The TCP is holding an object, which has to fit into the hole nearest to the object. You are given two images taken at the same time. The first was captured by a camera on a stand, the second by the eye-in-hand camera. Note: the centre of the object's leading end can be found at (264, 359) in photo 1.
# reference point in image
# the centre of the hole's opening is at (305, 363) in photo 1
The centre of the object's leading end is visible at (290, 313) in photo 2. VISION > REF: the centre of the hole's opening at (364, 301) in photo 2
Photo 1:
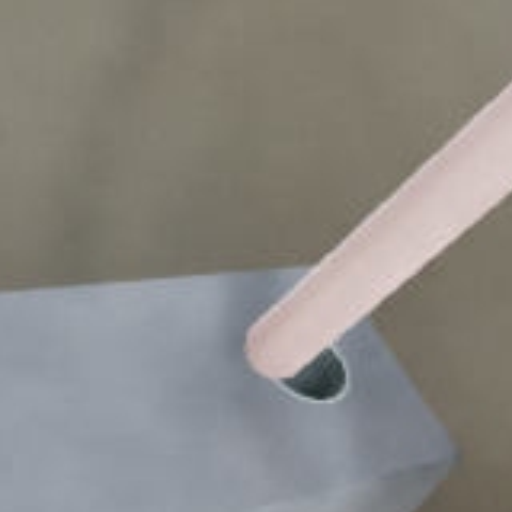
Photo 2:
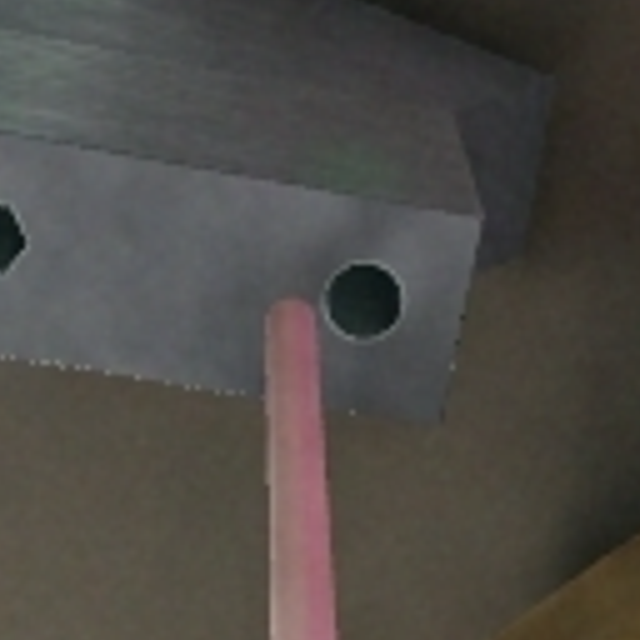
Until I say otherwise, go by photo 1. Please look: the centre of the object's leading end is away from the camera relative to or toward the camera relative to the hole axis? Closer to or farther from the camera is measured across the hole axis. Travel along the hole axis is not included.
toward

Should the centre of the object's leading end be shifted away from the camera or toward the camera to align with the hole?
away

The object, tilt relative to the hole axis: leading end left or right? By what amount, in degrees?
left, 10 degrees

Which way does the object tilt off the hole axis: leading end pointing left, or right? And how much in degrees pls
left, 10 degrees

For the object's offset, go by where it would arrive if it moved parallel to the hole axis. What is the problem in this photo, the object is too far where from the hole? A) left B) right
A

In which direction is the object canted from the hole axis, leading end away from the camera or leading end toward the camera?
away
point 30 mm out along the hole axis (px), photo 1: (487, 115)
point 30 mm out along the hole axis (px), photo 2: (378, 400)
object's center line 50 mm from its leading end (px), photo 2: (301, 585)
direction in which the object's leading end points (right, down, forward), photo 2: [-0.07, -0.68, 0.73]
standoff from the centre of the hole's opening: 3.8 mm
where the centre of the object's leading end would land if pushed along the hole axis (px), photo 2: (289, 302)
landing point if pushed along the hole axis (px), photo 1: (243, 387)

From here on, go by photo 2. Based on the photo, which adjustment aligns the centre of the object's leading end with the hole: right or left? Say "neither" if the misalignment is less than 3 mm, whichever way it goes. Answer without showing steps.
right

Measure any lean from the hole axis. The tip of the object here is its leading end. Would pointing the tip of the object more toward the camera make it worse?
Yes
